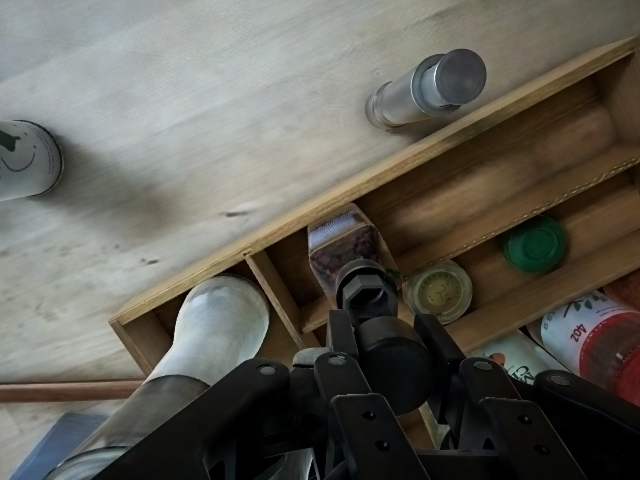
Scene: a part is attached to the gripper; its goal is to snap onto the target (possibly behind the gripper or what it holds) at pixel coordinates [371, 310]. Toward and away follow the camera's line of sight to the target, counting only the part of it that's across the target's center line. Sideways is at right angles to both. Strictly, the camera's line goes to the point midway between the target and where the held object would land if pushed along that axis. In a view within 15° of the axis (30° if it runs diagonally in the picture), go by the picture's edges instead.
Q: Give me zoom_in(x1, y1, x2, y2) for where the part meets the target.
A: zoom_in(290, 220, 470, 400)
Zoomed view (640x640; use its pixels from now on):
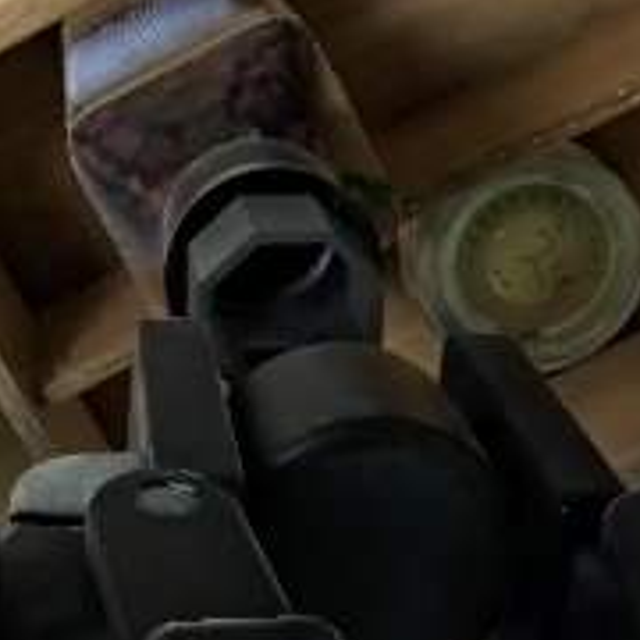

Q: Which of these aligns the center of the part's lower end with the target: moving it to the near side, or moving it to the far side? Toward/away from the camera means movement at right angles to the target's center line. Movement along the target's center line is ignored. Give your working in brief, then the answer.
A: Leading end at (333, 469), target at (291, 320)
Gap along the axis ≈ 22.7 mm
Pushed straight on, it lands at (298, 377)
Its miss has a component of 56.0 px to the far side
Scale that way ≈ 8.4 px/mm
Offset = 56.0 / 8.4 = 6.7 mm
So: Near side
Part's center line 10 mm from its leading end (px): (353, 520)
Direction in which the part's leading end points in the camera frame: [-0.04, -0.22, 0.97]
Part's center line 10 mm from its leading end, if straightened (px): (352, 518)
